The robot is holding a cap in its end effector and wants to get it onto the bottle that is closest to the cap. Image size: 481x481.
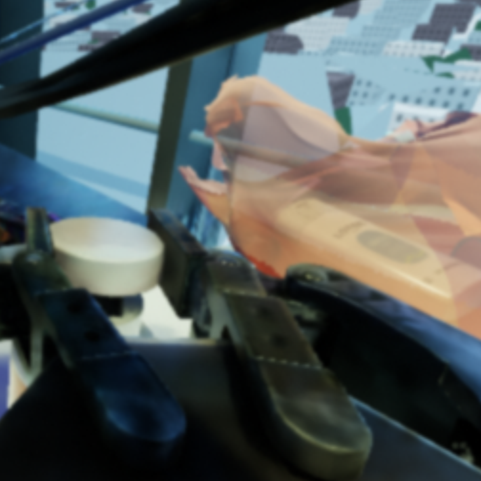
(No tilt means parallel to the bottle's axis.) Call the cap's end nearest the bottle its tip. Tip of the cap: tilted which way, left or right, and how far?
3° to the right

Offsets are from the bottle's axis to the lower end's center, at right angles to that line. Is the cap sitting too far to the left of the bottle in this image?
No

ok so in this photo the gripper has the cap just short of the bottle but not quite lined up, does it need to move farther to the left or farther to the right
farther to the left

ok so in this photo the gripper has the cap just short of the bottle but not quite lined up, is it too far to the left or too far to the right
too far to the right

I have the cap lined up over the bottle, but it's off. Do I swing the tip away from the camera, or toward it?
Away from the camera.

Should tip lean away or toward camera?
away
